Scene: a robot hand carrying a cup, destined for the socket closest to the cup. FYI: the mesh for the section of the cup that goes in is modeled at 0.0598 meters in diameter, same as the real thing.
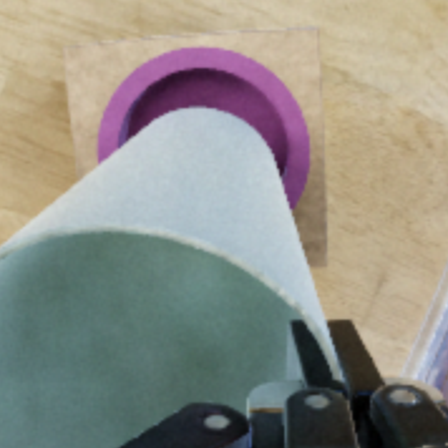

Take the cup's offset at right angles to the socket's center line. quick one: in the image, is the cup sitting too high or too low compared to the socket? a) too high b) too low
b

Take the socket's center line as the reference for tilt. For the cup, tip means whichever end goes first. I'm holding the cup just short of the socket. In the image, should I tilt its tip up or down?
Down

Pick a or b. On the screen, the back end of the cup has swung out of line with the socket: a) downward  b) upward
a

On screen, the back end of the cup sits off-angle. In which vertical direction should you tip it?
Up
